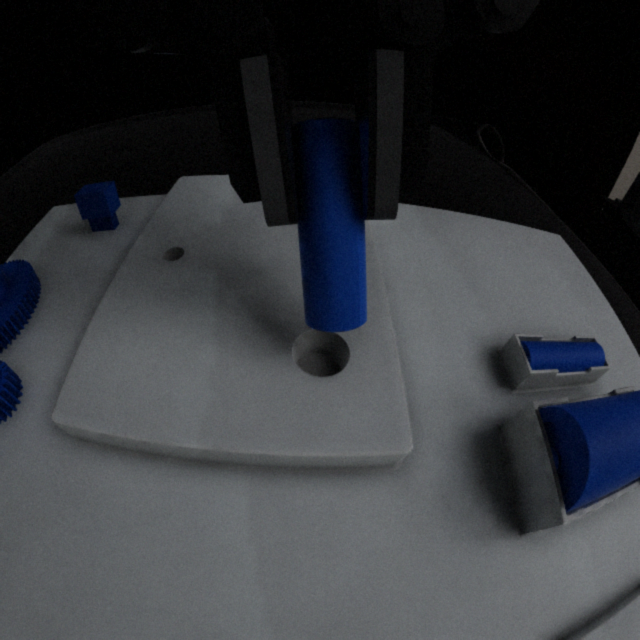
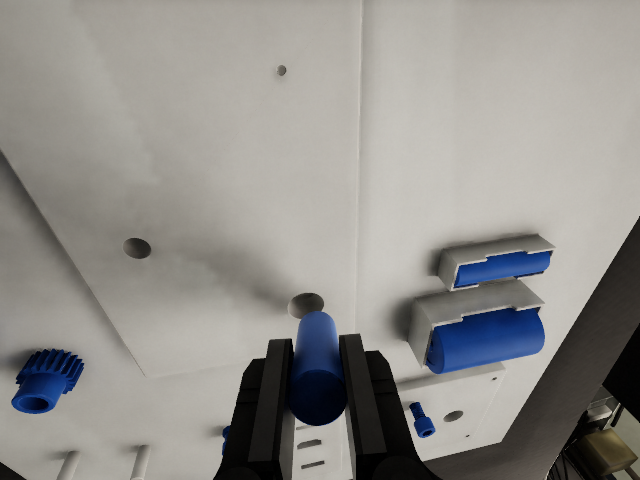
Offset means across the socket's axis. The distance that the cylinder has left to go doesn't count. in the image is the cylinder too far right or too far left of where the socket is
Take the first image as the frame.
too far right
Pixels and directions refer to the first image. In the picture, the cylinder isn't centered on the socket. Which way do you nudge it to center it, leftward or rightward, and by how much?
Leftward, 2.6 mm
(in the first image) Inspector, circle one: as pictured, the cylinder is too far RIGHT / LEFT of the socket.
Right
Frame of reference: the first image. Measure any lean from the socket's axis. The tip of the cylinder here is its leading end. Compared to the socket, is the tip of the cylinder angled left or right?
Right.
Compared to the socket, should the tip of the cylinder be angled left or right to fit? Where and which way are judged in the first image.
Left.
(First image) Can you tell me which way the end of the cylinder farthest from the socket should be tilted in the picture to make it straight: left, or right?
Right
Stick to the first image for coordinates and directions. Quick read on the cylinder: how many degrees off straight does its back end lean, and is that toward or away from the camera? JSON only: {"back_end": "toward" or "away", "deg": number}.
{"back_end": "away", "deg": 28}
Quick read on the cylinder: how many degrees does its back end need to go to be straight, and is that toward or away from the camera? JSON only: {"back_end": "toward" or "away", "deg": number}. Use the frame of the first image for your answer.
{"back_end": "toward", "deg": 28}
